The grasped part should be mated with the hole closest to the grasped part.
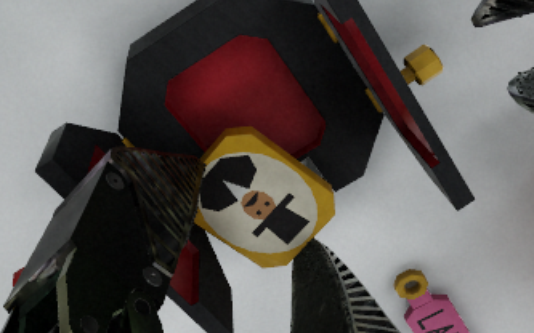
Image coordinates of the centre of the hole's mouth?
(247, 115)

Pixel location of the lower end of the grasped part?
(256, 194)

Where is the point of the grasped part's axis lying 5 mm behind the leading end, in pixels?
(257, 201)

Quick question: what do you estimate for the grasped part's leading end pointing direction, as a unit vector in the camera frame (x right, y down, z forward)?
[-0.07, -0.34, 0.94]

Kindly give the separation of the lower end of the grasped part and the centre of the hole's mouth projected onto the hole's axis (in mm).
4.3 mm

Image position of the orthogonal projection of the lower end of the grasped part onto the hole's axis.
(248, 121)

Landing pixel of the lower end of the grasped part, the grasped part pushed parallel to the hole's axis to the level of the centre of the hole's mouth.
(255, 187)

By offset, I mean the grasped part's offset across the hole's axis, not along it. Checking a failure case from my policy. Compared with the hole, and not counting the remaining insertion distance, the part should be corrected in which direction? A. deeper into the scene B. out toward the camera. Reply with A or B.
B

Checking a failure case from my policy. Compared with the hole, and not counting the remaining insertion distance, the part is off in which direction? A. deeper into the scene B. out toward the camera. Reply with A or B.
A

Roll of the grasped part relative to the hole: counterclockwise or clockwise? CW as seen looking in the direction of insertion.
counterclockwise

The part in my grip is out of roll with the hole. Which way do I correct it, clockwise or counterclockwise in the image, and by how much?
Clockwise, by 17°.

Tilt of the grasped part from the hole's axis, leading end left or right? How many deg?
right, 2 degrees

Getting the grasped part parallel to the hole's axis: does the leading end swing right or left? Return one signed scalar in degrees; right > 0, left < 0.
-2

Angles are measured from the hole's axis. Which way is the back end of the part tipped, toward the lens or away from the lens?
Toward the lens

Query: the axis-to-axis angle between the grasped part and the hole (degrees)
8 degrees
